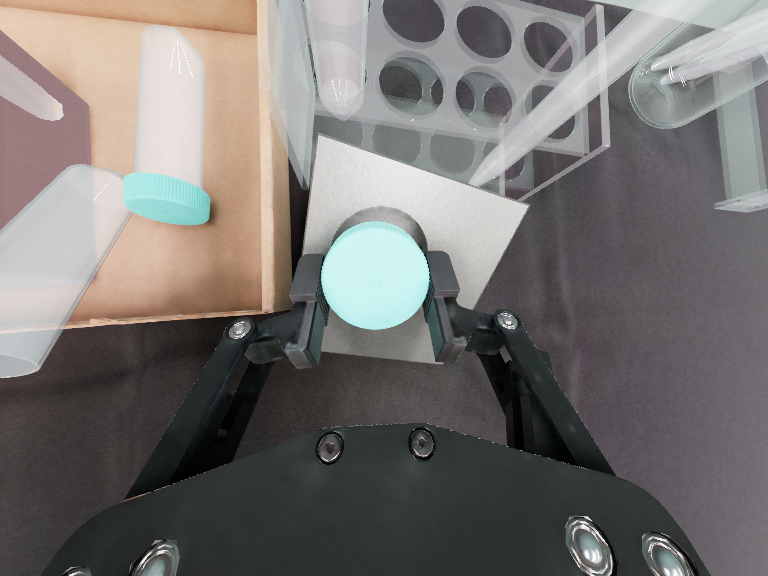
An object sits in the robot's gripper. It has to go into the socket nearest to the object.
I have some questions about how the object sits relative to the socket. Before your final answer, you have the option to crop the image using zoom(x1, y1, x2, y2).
zoom(240, 150, 480, 390)
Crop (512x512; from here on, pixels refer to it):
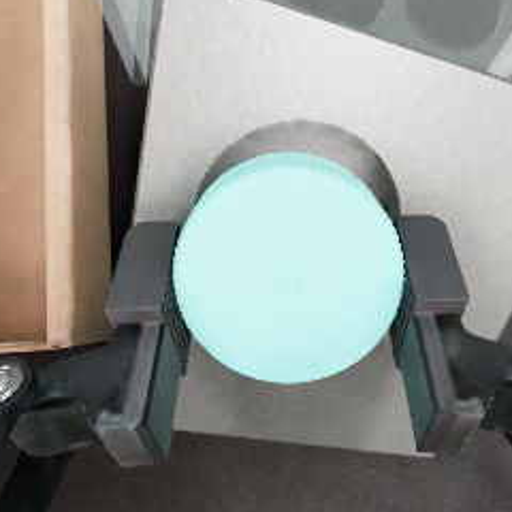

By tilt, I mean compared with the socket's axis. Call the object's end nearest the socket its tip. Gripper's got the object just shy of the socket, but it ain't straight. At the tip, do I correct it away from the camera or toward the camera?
Toward

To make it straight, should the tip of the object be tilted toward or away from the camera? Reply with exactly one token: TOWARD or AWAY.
TOWARD

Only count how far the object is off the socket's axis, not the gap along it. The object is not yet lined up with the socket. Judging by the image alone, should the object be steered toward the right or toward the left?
Toward the right

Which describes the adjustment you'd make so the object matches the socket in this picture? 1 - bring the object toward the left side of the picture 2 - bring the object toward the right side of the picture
2
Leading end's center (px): (289, 259)
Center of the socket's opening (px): (299, 229)
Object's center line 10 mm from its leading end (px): (289, 278)
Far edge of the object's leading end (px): (313, 348)
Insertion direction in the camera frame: [-0.13, -0.48, 0.87]
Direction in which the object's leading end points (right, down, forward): [-0.05, -0.35, 0.93]
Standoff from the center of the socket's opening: 12.3 mm
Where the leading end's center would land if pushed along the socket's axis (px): (282, 232)
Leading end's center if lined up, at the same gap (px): (307, 256)
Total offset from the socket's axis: 3.2 mm
